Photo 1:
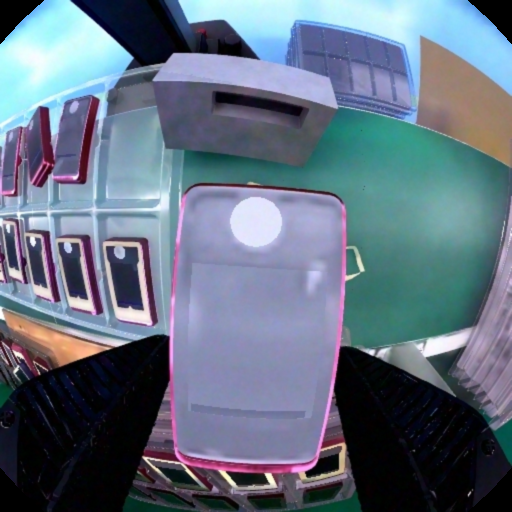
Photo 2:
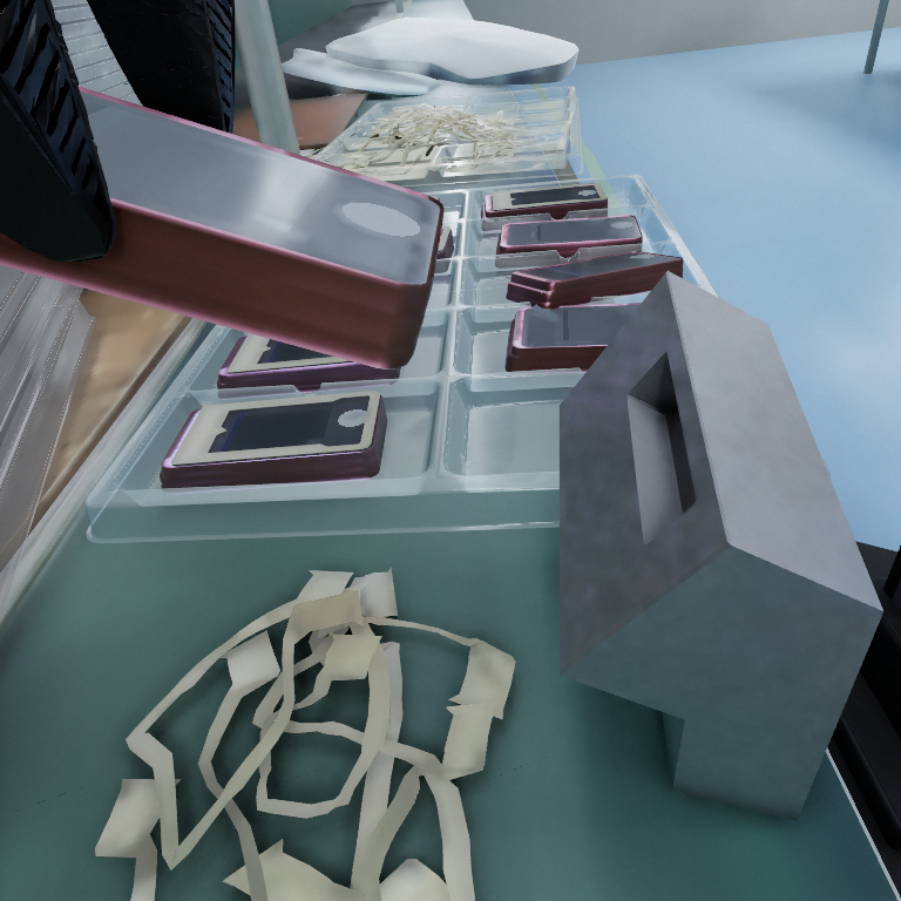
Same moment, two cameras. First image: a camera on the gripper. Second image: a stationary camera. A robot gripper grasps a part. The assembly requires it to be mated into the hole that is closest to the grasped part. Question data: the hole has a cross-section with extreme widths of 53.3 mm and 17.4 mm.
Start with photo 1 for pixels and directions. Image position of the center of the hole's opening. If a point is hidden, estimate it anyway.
[259, 109]
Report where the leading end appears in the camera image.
[264, 194]
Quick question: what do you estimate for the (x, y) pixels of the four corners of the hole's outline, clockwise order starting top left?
[212, 90], [310, 108], [300, 129], [211, 114]
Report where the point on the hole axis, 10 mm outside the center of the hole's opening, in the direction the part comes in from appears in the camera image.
[257, 120]
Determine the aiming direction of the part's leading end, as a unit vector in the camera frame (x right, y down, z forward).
[0.07, -0.99, 0.11]
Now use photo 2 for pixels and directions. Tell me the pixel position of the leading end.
[430, 278]
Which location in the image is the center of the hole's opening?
[656, 440]
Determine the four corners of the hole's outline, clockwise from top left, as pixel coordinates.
[666, 350], [696, 502], [644, 547], [626, 395]
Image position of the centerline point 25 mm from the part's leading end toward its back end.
[306, 242]
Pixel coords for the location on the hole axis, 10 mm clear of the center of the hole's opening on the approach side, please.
[621, 424]
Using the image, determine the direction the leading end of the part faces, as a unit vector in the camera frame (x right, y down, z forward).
[0.96, 0.25, 0.13]
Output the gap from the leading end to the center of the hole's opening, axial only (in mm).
66
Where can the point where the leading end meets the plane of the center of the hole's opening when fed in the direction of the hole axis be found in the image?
[700, 409]
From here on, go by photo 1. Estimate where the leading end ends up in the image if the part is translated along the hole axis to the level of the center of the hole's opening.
[271, 89]
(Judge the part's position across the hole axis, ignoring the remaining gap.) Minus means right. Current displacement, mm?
-5 mm
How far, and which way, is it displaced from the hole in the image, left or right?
5 mm right
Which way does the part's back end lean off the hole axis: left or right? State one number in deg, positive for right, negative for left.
1
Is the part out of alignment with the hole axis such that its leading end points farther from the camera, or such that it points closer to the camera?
closer
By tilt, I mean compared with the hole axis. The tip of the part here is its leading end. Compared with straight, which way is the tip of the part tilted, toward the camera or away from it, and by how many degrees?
Toward the camera, 10°
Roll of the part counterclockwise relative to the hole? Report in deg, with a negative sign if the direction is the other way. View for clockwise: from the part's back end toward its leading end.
9
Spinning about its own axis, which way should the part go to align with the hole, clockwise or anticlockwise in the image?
It should go clockwise.
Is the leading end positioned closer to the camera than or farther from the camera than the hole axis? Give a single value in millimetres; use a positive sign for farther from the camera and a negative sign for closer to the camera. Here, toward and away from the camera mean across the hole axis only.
-14
